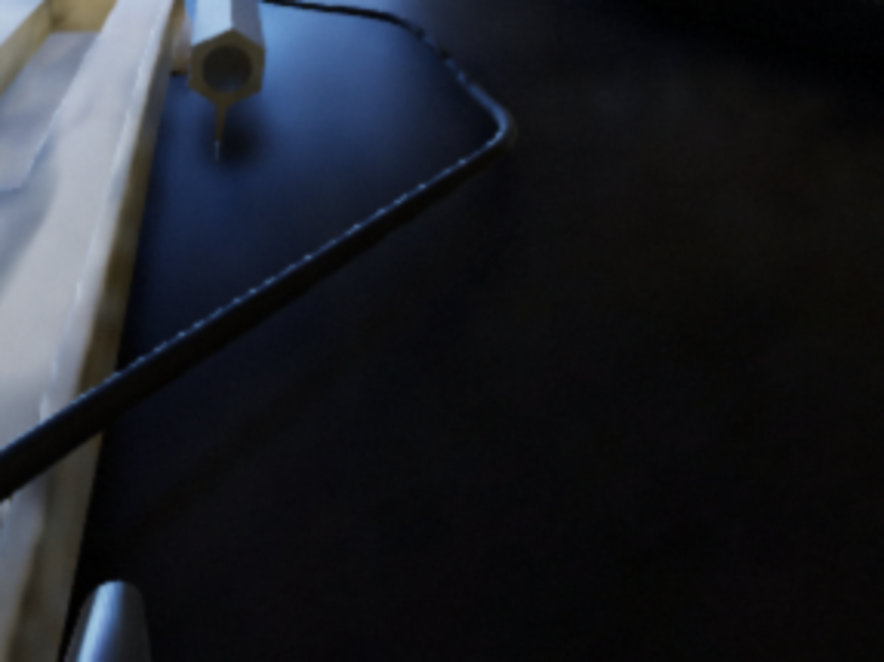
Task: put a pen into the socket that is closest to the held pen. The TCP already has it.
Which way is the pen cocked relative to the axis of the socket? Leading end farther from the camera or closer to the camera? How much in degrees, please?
Hard to tell from this view: probably between 15 degrees closer and 31 degrees farther. I'd look again from closer, or from another side.

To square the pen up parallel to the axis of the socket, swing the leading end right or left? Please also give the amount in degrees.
Hard to tell from this view: probably between 24 degrees left and 21 degrees right. A closer look or another angle would help.

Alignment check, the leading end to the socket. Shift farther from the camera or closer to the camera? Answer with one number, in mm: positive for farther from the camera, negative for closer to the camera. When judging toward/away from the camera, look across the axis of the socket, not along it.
-5

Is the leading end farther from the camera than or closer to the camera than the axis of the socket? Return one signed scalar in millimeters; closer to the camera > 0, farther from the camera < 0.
-5

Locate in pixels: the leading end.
(112, 607)

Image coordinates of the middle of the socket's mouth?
(227, 68)

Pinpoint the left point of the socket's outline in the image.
(201, 68)

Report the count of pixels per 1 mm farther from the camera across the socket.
4.8

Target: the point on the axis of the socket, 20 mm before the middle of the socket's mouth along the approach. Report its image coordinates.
(227, 109)

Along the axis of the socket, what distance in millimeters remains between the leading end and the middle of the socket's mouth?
95 mm

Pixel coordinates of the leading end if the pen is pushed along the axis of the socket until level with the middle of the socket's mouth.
(183, 90)

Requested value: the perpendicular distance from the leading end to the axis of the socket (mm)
9 mm
